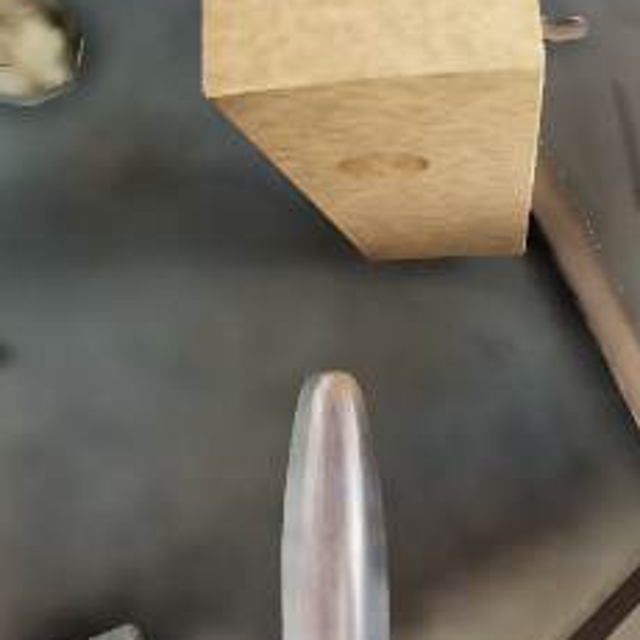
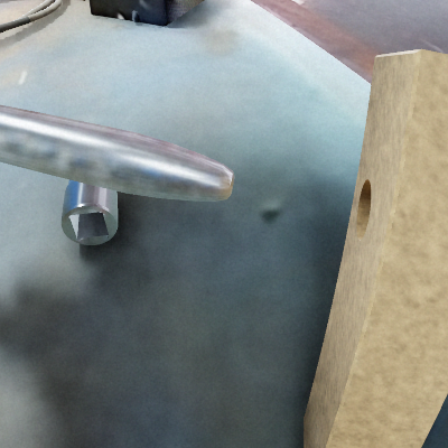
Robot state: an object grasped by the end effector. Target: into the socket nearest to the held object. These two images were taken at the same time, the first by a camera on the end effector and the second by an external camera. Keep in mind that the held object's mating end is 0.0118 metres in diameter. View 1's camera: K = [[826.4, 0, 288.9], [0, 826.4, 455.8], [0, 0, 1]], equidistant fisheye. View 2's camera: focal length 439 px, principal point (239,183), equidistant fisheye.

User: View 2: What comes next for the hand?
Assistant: Swing the object's back end 5° down in the image and 2° away from the camera, pivoting on its leading end. Move the object 1.5 mm down in the image and 8.4 mm toward the camera. Then slide it straight in.
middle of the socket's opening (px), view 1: (383,166)
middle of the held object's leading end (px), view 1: (330,373)
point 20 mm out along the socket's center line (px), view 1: (388,308)
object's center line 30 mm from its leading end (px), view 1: (333,592)
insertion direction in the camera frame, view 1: [-0.03, -1.00, -0.06]
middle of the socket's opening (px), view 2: (363,209)
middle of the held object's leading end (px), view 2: (232,185)
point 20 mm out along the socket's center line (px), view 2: (268,197)
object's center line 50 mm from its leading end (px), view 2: (38,142)
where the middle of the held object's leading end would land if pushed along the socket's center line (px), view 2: (357,201)
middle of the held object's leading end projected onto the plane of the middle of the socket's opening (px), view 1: (324,172)
